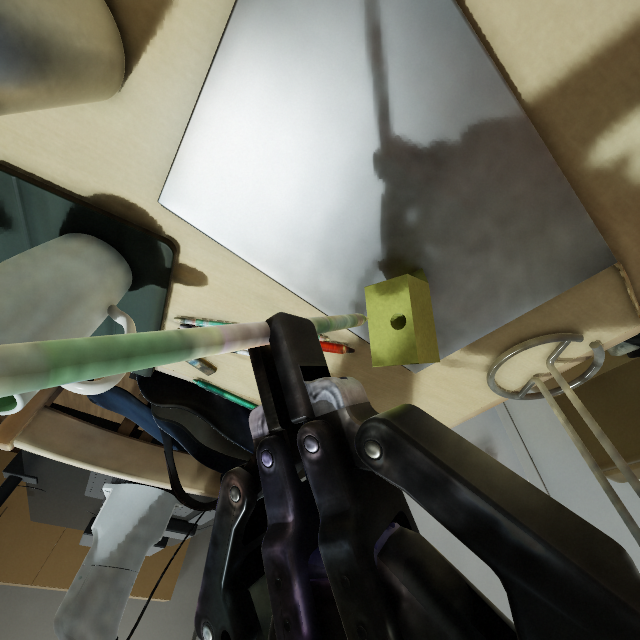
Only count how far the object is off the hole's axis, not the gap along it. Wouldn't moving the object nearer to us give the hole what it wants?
Yes

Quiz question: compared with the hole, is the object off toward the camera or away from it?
Away from it

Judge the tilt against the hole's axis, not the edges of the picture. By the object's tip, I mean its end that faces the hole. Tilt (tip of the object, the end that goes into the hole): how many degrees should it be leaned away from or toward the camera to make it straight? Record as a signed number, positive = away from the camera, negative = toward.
-15°

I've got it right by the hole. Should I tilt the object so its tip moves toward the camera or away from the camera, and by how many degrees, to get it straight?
Tip toward the camera, 15°

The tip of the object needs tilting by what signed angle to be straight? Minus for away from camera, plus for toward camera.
+15°

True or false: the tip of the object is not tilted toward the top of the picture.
False

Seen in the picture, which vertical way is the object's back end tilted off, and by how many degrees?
Down, 6°

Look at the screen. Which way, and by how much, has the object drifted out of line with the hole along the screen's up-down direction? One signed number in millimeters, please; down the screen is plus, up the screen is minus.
+1.4 mm

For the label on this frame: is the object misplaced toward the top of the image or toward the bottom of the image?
Bottom
